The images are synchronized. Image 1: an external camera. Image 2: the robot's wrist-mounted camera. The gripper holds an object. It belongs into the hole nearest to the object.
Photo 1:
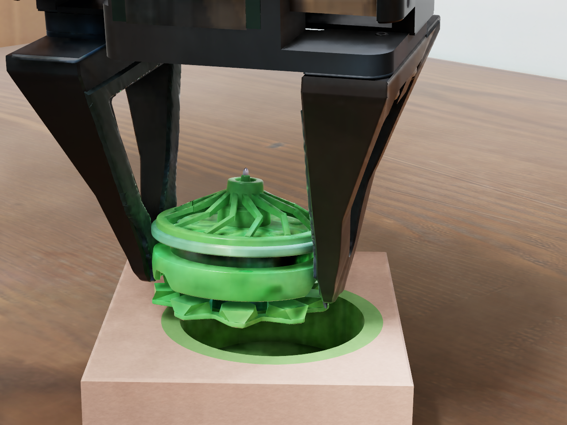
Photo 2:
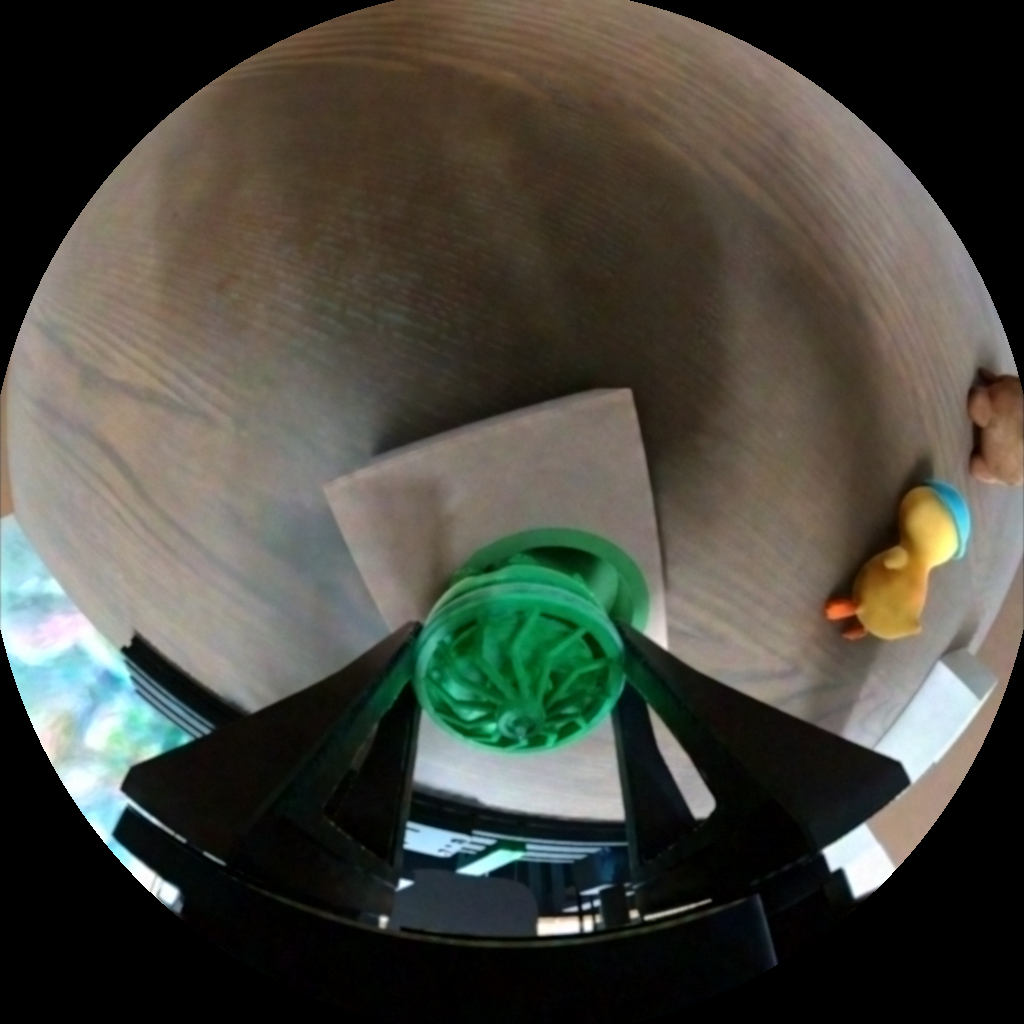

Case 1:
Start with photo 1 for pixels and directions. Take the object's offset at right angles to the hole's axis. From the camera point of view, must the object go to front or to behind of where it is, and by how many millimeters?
To front, 2.4 mm
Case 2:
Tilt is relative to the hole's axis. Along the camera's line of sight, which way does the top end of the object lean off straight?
Away from the camera
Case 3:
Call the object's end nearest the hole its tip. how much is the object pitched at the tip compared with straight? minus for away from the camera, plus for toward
+6°
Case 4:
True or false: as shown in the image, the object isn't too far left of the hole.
False
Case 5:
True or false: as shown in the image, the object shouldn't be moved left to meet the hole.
True
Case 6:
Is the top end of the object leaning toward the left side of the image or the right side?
Right side
